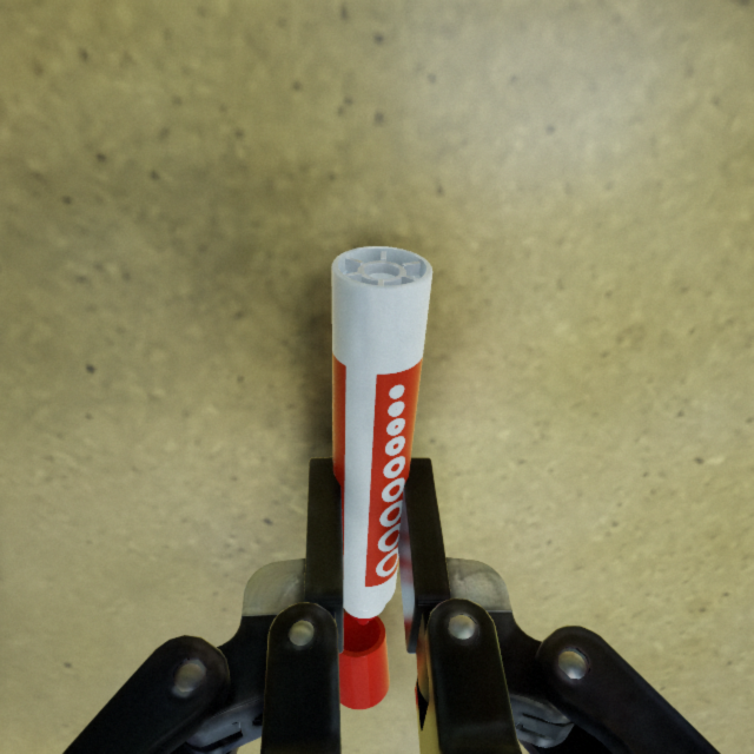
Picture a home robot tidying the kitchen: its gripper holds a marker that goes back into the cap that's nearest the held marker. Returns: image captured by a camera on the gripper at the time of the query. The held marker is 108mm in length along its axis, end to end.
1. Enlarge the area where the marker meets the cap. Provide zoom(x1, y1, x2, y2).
zoom(180, 510, 410, 740)
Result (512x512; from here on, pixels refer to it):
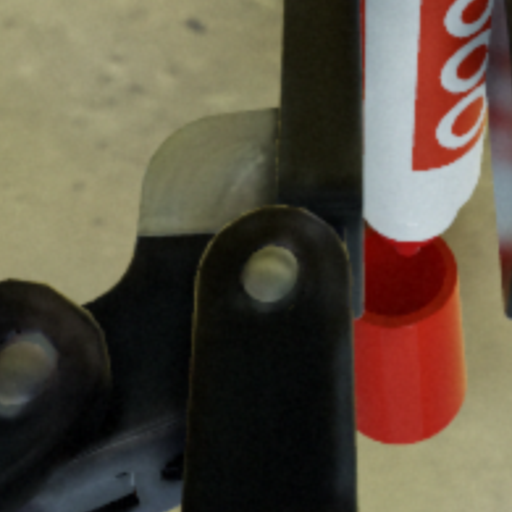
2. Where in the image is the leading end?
[407, 244]
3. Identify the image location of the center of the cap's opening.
[394, 271]
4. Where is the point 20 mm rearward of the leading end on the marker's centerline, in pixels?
[412, 144]
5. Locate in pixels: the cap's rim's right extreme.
[445, 267]
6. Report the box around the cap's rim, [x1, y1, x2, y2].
[344, 230, 446, 315]
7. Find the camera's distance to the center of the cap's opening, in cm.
19.1 cm
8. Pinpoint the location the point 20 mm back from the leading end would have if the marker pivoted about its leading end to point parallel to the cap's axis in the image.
[400, 129]
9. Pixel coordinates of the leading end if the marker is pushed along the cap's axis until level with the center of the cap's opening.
[409, 289]
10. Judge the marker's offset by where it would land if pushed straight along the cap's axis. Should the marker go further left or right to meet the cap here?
left
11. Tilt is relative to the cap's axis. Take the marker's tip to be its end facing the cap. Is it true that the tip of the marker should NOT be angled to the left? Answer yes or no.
yes
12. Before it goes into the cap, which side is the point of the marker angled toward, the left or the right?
It's angled toward the left.
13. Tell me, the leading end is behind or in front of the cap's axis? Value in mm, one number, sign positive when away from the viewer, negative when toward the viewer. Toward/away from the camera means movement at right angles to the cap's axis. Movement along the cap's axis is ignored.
-2.9
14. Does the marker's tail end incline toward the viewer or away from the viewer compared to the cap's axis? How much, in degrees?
6° toward
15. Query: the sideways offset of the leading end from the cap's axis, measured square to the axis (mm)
3.4
